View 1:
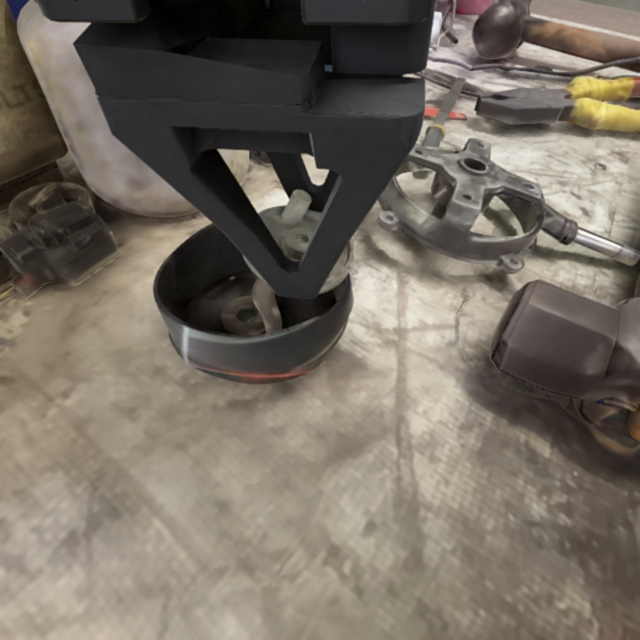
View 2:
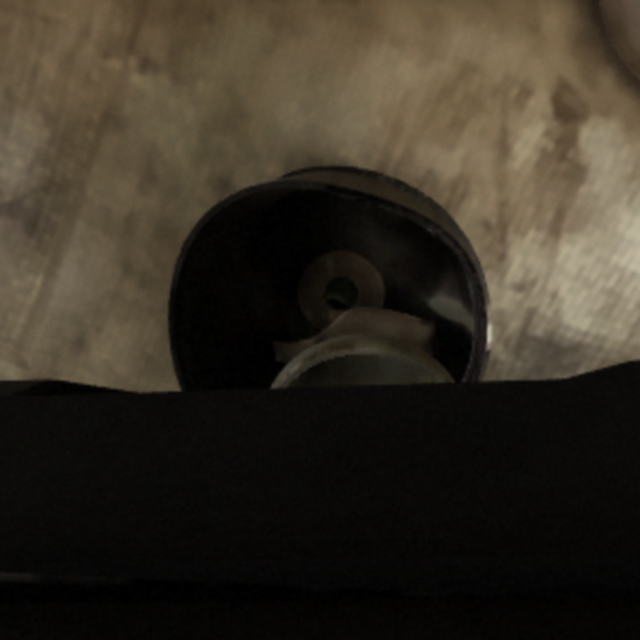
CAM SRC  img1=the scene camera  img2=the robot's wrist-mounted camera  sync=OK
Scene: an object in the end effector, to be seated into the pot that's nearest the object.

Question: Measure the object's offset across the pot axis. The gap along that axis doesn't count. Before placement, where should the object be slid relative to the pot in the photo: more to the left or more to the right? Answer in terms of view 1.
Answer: It should be slid more to the left.
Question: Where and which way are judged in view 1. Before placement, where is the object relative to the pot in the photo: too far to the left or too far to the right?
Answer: It's too far to the right.
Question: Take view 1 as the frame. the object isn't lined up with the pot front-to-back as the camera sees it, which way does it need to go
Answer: forward, toward the camera
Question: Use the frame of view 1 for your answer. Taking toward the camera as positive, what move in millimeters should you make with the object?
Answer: 4.6 mm
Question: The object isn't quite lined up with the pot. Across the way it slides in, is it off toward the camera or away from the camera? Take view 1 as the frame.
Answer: away
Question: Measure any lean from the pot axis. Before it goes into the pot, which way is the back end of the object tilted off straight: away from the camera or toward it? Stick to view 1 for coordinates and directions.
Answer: The back end is tilted 4° toward the camera.
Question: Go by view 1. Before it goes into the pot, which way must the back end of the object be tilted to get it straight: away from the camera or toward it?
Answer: The back end must be tilted 4° away from the camera.
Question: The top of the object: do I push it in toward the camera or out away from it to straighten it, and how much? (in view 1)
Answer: Out away from the camera, 4 degrees
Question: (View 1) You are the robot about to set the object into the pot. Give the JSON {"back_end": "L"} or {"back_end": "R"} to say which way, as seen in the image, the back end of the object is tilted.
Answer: {"back_end": "R"}
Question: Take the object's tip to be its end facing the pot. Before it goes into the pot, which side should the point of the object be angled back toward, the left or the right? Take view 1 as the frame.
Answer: It should be angled back toward the right.
